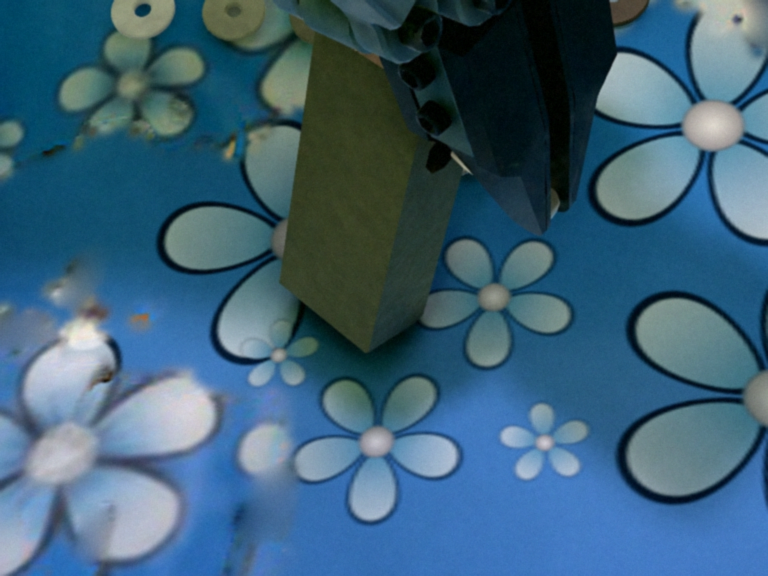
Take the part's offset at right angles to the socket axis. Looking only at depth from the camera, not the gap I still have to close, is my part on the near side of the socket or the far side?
It's on the far side.
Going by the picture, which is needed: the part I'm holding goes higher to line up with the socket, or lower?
lower
